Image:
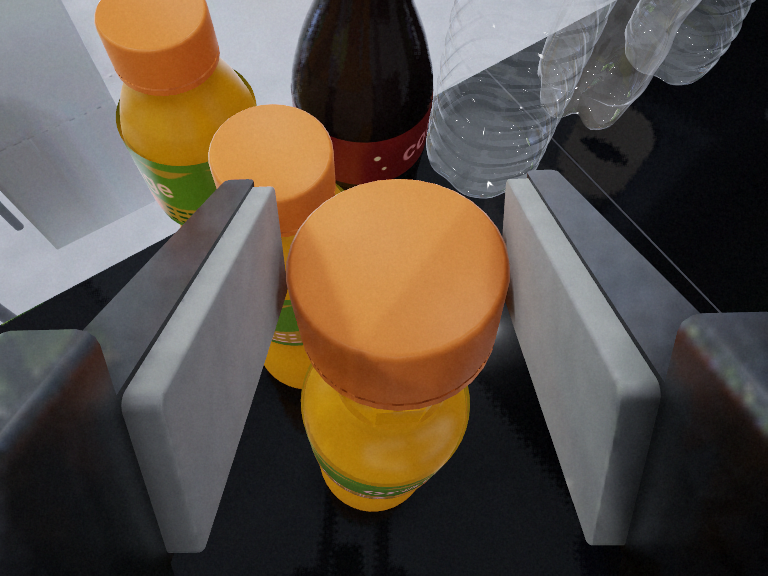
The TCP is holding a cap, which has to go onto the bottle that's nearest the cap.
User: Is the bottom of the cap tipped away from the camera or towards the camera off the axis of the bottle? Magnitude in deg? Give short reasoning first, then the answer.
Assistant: Bottom at (398, 318)
10 mm back along its center line: (397, 286)
If it were straight, that would be at (403, 294)
The difference has a component of 7.0 px away from the camera
At about 5.98 px/mm, that's 7.0 / 5.98 = 1.2 mm
Its top leans asin(1.2 / 10) = 7° that way, so its bottom points towards the camera
Final answer: Towards, 7°

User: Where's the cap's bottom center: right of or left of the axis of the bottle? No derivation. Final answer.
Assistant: Left

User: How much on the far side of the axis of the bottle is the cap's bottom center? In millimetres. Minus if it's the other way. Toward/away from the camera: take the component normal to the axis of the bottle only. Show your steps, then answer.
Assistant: Bottom at (398, 318), bottle at (395, 356)
Gap along the axis ≈ 35.2 mm
Pushed straight on, it lands at (386, 376)
Its miss has a component of 21.8 px towards the camera
Scale that way ≈ 4.32 px/mm
Offset = 21.8 / 4.32 = 5.0 mm
Final answer: -5.0

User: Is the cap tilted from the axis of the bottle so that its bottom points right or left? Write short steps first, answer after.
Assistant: Bottom at (398, 318)
10 mm back along its center line: (397, 286)
If it were straight, that would be at (403, 294)
The difference has a component of 7.1 px left
At about 6.58 px/mm, that's 7.1 / 6.58 = 1.1 mm
Its top leans asin(1.1 / 10) = 6° that way, so its bottom points right
Final answer: Right
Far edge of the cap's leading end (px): (416, 242)
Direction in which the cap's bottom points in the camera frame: [0.03, 0.53, 0.85]
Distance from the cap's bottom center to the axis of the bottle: 5.1 mm
